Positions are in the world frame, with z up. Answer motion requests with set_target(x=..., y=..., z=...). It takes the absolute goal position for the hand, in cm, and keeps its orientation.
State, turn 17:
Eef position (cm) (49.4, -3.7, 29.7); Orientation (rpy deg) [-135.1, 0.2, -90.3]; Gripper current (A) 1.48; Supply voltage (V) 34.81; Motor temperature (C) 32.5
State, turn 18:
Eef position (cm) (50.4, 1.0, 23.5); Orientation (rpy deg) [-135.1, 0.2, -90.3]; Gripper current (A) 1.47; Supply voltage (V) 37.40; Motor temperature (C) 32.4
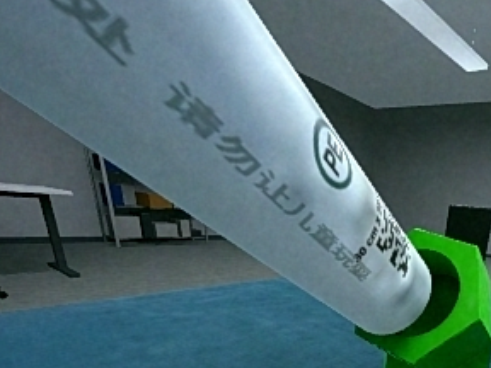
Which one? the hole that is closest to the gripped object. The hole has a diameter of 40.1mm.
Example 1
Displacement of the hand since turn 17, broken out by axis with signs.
(1.0, 4.7, -6.2)

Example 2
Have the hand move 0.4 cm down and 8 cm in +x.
set_target(x=58.4, y=1.0, z=23.1)
